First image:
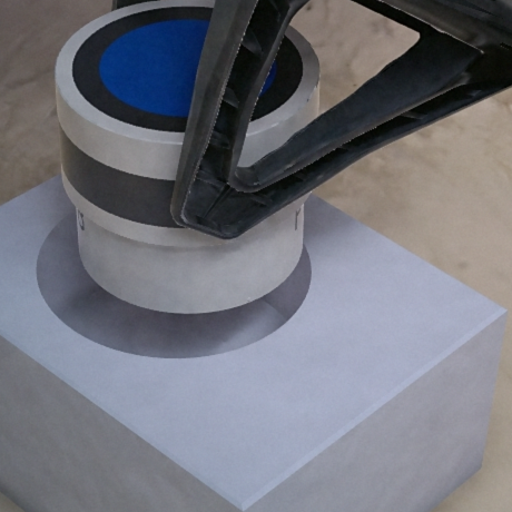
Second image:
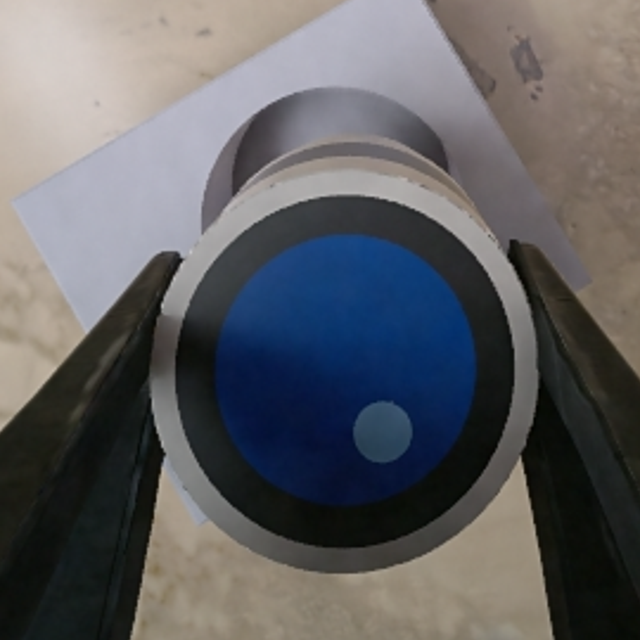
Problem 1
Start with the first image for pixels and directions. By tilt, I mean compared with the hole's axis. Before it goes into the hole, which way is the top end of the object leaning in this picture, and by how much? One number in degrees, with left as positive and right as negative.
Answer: 2.0°
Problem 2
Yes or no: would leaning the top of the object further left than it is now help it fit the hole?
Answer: no
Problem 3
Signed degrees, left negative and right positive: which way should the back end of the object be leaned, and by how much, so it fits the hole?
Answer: +2.0°
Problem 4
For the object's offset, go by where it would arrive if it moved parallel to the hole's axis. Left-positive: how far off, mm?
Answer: -3.4 mm
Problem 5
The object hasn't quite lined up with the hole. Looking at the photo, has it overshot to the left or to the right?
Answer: It has overshot to the right.
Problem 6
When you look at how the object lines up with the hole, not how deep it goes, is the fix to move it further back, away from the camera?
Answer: No
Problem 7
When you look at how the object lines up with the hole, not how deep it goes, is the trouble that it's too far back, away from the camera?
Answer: Yes
